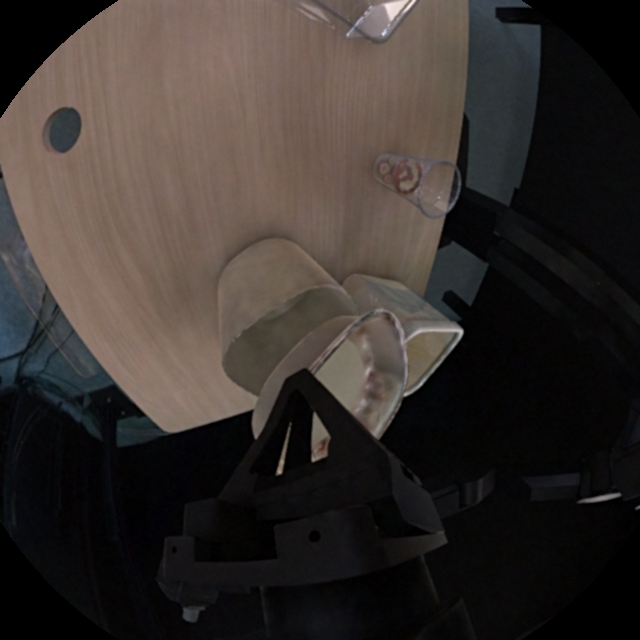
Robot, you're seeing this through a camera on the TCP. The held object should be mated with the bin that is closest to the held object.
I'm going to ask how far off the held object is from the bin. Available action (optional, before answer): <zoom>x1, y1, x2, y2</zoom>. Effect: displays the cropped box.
<zoom>120, 200, 430, 510</zoom>
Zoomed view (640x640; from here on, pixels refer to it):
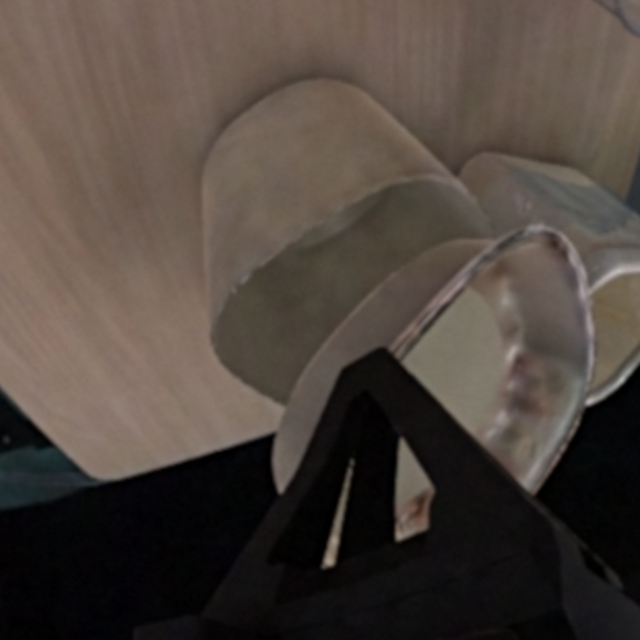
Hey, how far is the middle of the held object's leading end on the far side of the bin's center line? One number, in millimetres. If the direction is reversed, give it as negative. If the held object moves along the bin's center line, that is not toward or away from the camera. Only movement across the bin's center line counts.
-12.7
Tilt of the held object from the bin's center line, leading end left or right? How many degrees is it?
left, 24 degrees
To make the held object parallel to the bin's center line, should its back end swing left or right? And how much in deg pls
left, 24 degrees
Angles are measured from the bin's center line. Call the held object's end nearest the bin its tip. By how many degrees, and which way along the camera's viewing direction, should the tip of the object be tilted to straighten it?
11° toward the camera
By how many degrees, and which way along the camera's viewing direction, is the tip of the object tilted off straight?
11° away from the camera
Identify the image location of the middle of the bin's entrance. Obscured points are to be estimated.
[376, 317]
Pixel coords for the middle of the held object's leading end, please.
[420, 403]
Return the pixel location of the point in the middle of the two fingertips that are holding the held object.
[377, 372]
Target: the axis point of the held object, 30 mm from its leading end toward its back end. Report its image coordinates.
[476, 438]
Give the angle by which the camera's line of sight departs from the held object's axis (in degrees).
56 degrees
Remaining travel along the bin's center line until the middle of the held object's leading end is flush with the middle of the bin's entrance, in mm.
58.4 mm
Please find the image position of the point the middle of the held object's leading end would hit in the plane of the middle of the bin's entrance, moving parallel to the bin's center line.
[367, 304]
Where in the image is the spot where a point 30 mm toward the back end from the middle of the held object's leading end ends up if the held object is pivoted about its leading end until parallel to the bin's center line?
[454, 465]
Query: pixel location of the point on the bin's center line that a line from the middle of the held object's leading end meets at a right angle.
[428, 414]
